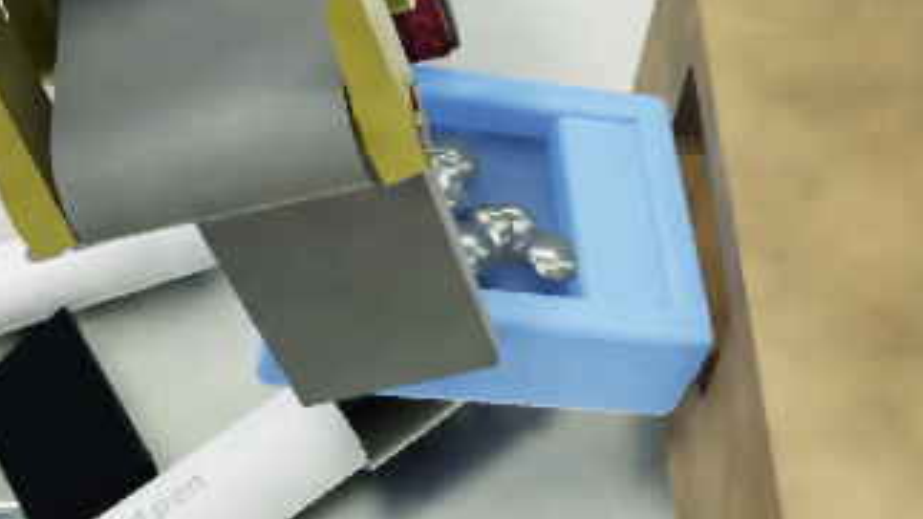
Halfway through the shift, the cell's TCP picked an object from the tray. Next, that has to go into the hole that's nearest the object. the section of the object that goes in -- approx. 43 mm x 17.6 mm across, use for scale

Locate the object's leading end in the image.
(672, 253)
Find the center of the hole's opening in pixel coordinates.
(696, 227)
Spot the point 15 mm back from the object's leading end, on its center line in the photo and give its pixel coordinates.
(564, 242)
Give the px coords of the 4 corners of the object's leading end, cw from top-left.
(668, 94), (720, 344), (675, 422), (630, 175)
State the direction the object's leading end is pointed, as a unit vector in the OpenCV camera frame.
[0.93, 0.10, 0.36]
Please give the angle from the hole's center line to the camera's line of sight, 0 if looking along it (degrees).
77
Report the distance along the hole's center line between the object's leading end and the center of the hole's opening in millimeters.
2.7 mm
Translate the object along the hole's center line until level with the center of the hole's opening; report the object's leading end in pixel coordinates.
(691, 254)
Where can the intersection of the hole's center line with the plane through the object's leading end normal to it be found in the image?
(676, 226)
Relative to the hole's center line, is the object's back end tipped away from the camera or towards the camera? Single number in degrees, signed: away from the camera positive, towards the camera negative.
-8
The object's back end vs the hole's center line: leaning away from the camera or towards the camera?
towards
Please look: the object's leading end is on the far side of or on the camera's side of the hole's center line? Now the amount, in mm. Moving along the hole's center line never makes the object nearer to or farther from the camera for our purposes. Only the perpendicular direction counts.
2.0 mm to the far side
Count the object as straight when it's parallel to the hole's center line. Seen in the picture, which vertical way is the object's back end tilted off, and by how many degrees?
Up, 4°
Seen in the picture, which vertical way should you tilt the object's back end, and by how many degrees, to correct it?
Down, 4°
